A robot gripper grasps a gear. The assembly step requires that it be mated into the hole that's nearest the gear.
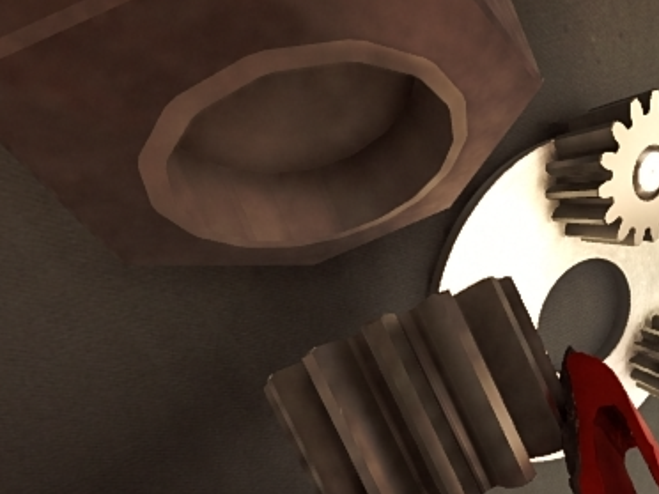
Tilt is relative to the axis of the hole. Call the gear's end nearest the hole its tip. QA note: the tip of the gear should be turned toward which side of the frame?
Right
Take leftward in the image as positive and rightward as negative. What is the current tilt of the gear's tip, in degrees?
3°
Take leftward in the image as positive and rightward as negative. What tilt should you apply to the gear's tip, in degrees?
-3°
